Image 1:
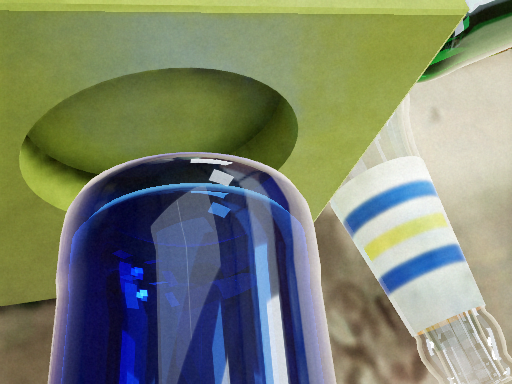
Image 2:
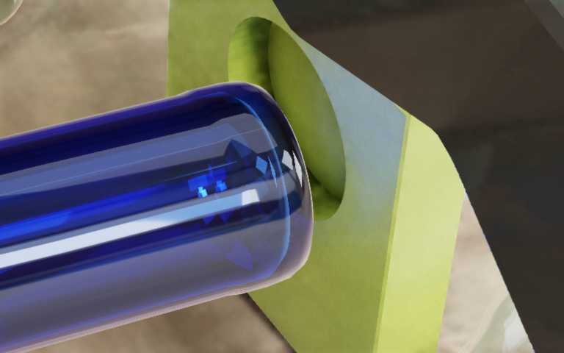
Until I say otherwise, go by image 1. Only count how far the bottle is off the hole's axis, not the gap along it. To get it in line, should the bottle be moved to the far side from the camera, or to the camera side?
To the camera side, 15.8 mm.

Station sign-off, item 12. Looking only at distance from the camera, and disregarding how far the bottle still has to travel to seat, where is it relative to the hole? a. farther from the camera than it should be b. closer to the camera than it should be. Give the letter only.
a

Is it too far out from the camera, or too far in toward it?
Too far out from the camera, 15.8 mm.

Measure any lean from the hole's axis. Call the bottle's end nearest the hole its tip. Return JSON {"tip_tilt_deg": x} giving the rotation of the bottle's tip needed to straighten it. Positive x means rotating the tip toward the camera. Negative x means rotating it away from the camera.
{"tip_tilt_deg": 2}

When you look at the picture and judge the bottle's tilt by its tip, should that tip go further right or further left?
The tip should go further left.

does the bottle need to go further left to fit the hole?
yes

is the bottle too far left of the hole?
no

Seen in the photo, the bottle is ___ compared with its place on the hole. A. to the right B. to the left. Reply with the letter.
A
